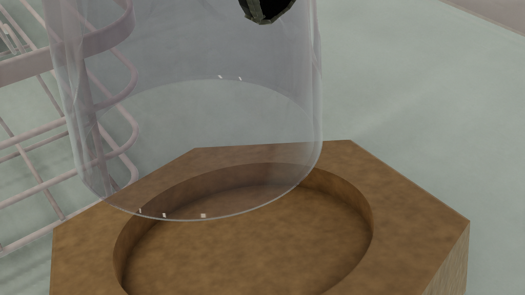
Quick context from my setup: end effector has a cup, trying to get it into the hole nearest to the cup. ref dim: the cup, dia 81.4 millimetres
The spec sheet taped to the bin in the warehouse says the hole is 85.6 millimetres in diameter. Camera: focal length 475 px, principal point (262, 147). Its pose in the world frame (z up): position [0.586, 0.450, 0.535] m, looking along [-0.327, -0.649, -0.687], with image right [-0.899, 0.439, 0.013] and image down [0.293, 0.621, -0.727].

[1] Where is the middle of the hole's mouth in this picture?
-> (242, 223)
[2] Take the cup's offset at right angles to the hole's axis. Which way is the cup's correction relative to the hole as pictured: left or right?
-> Right
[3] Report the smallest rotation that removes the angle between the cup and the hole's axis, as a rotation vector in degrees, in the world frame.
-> [13, 2, 1]
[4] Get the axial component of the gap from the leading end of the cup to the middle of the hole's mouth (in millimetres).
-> 26.8
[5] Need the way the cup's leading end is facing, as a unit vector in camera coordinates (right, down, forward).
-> [0.01, 0.80, 0.60]
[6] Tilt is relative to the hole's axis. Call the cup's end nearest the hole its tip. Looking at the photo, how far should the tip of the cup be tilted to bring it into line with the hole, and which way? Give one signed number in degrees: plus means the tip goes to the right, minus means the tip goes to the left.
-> 5°
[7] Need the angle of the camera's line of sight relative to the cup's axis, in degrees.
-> 55
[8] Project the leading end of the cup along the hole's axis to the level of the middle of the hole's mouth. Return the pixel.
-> (215, 204)
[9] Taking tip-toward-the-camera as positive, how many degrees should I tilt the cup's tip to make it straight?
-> 12 degrees
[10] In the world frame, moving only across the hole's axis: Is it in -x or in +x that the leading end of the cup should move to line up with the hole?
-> -x
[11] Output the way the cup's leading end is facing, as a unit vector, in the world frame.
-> [0.03, 0.11, -0.99]
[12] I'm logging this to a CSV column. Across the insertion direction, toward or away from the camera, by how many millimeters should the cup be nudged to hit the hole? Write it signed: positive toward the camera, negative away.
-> 15.7
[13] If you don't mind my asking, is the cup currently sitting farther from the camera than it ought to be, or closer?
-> farther
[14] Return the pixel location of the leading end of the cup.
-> (201, 137)
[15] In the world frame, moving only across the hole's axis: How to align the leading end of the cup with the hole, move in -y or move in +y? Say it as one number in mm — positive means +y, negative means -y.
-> +16.2
